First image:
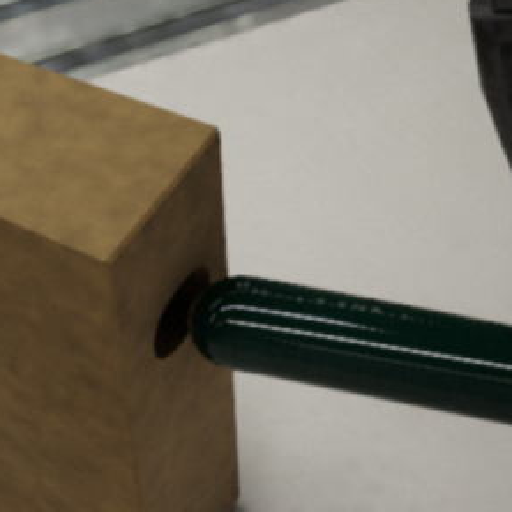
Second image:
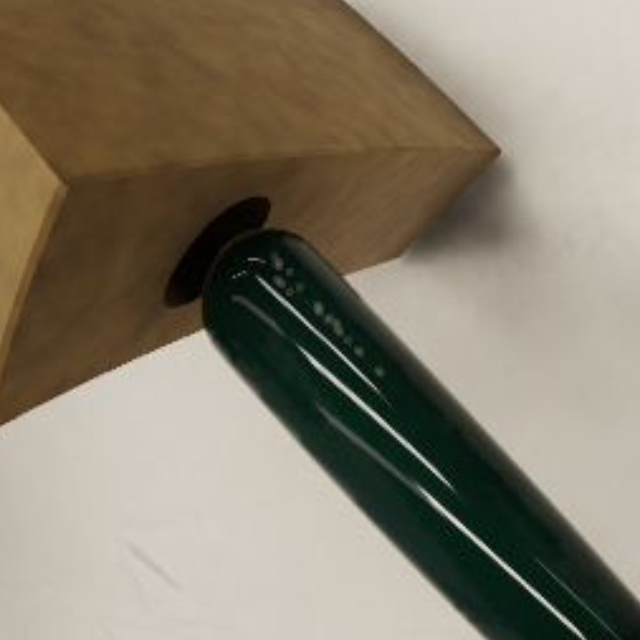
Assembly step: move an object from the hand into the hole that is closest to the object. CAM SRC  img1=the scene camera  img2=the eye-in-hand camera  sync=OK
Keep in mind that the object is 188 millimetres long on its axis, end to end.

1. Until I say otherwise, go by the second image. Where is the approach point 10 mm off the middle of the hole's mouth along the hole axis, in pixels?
[276, 320]

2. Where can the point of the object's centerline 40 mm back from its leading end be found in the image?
[501, 555]

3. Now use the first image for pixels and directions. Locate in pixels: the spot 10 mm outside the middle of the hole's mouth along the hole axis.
[246, 340]

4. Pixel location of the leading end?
[195, 313]

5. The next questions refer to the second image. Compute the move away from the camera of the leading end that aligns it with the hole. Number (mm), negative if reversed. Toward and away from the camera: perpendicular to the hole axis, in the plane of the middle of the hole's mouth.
0.6

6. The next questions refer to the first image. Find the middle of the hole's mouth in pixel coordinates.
[182, 312]

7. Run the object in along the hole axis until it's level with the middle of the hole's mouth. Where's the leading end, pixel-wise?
[184, 308]

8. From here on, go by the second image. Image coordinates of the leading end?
[227, 260]

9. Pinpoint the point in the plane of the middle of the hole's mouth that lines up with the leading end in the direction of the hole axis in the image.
[218, 249]

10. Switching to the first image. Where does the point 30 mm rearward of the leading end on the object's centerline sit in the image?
[413, 356]

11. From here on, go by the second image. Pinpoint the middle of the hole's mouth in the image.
[216, 253]

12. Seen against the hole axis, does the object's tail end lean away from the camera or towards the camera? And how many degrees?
Towards, 12°

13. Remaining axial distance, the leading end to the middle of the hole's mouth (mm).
1.7 mm

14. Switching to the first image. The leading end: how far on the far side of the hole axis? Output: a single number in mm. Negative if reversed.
0.2
